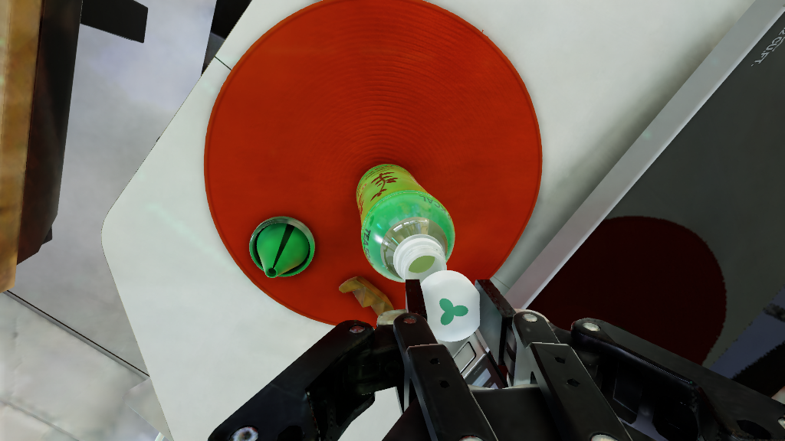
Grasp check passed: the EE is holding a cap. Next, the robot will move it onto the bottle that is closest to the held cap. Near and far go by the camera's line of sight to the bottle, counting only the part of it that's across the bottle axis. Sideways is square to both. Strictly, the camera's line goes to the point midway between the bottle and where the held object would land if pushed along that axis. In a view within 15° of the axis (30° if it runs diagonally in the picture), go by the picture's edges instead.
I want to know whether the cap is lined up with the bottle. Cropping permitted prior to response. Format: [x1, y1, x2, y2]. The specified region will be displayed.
[380, 230, 510, 360]
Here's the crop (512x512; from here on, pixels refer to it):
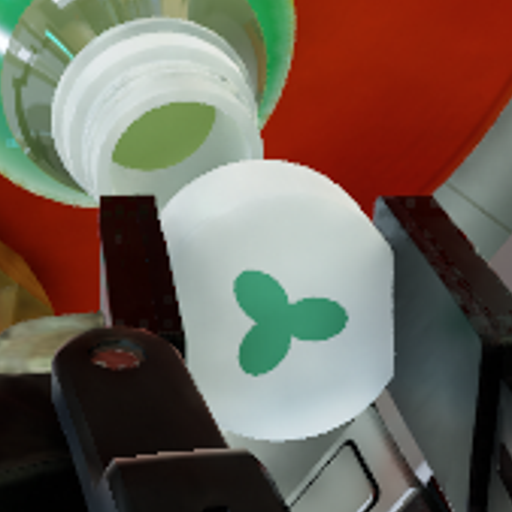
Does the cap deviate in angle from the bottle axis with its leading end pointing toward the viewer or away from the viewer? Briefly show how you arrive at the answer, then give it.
Leading end at (258, 273)
10 mm back along its center line: (272, 301)
If it were straight, that would be at (281, 316)
The difference has a component of 16.1 px toward the viewer
At about 6.98 px/mm, that's 16.1 / 6.98 = 2.3 mm
Its back end leans asin(2.3 / 10) = 13° that way, so its leading end points away from the viewer
So: Away
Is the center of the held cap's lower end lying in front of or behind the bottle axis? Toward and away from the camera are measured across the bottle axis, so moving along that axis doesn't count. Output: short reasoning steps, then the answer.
Leading end at (258, 273), bottle at (180, 168)
Gap along the axis ≈ 27.8 mm
Pushed straight on, it lands at (206, 175)
Its miss has a component of 18.3 px away from the viewer
Scale that way ≈ 6.01 px/mm
Offset = 18.3 / 6.01 = 3.0 mm
So: Behind
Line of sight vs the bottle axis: 29°
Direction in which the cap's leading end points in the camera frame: [-0.02, -0.11, 0.99]
